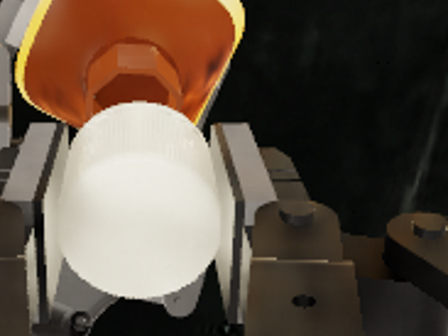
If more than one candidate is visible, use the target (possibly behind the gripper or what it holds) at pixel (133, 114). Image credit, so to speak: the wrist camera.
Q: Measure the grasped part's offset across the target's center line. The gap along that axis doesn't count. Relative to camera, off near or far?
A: Far
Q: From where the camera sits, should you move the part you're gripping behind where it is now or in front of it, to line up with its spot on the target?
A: In front
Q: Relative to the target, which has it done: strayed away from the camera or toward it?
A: away
